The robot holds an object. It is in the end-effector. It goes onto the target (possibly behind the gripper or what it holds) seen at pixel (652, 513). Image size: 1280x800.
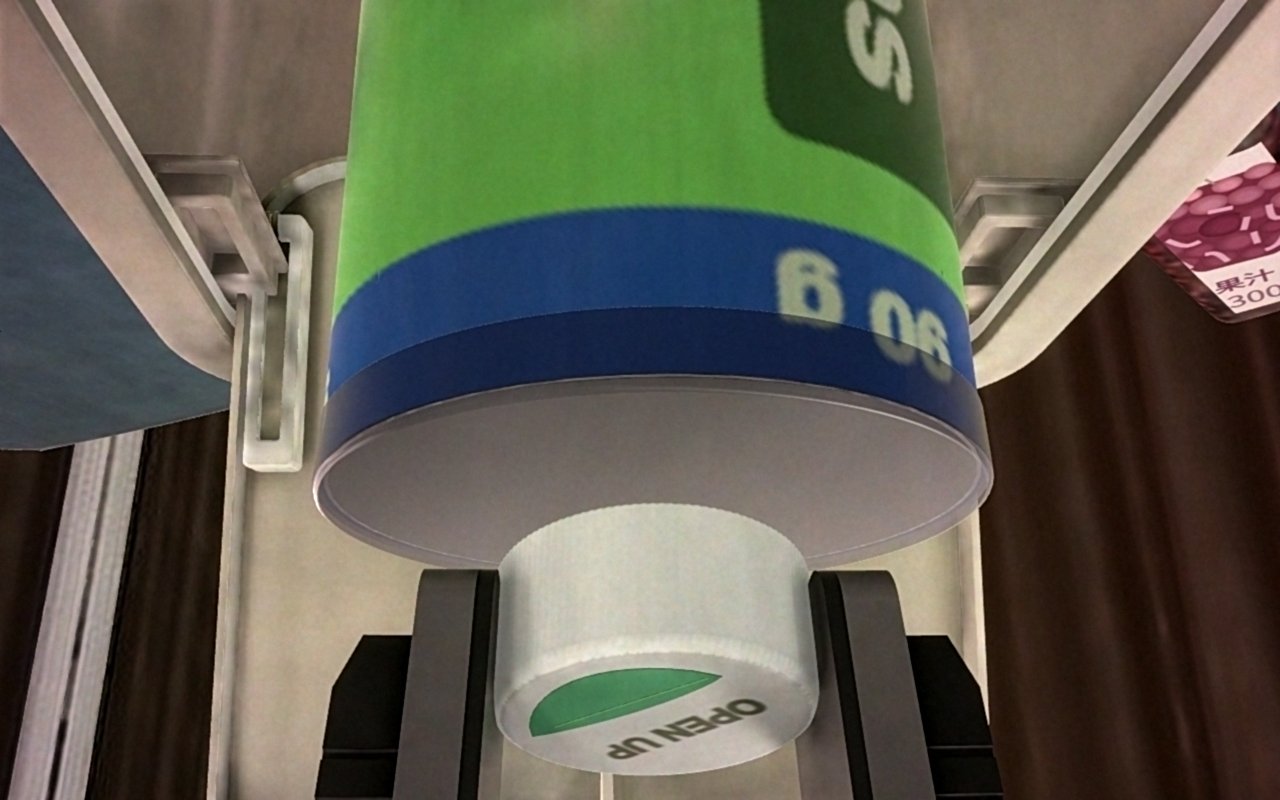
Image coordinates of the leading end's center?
(651, 585)
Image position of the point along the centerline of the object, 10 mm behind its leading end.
(654, 680)
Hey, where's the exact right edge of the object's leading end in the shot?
(807, 581)
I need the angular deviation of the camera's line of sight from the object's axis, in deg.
61
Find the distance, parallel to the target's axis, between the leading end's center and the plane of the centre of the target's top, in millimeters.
7.4 mm
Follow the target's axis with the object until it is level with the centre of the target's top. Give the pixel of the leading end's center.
(650, 513)
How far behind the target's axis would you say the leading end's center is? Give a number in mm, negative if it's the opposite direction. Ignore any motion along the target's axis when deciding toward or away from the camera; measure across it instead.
-0.1
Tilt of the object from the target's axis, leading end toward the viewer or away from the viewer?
Away
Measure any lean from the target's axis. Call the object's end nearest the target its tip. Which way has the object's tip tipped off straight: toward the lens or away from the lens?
Away from the lens, by 16°.
